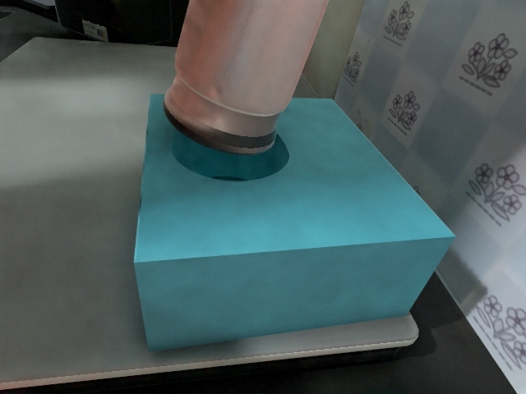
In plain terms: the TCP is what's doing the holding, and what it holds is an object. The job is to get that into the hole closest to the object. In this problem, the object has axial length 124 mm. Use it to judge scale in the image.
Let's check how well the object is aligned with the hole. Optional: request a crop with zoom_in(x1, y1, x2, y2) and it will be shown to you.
zoom_in(30, 0, 350, 320)
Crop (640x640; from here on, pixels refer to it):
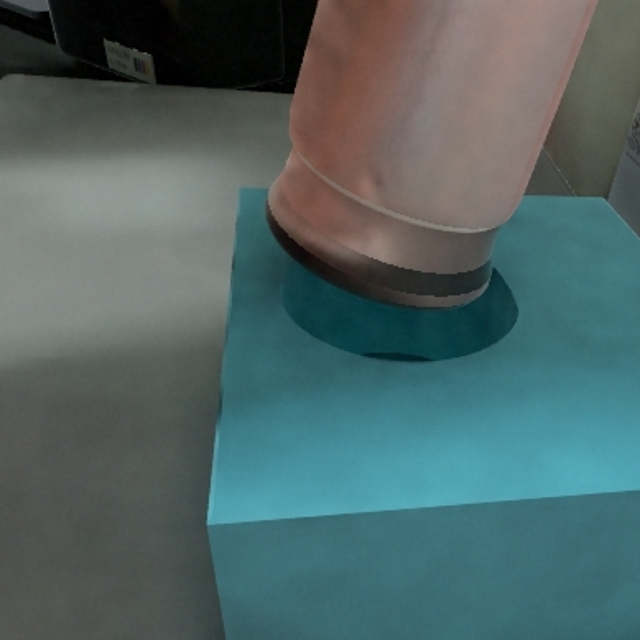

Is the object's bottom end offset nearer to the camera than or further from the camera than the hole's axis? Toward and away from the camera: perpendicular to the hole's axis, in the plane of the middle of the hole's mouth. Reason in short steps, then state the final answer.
Leading end at (379, 245), hole at (402, 290)
Gap along the axis ≈ 6.5 mm
Pushed straight in, it lands at (378, 274)
Its miss has a component of 14.9 px further from the camera
Scale that way ≈ 2.37 px/mm
Offset = 14.9 / 2.37 = 6.3 mm
Answer: Further

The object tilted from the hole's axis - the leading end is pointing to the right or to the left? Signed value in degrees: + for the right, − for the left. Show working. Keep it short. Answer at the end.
Leading end at (379, 245)
30 mm back along its center line: (428, 99)
If it were straight, that would be at (385, 90)
The difference has a component of 42.7 px to the right
At about 5.67 px/mm, that's 42.7 / 5.67 = 7.5 mm
Its back end leans asin(7.5 / 30) = 14° that way, so its leading end points to the left
Answer: -14

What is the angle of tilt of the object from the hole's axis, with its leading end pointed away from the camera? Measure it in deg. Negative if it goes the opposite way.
-1

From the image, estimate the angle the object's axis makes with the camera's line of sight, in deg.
65 deg

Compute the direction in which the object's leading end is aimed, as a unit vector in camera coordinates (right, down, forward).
[-0.36, 0.75, 0.55]

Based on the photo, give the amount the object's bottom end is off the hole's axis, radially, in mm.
8.0 mm
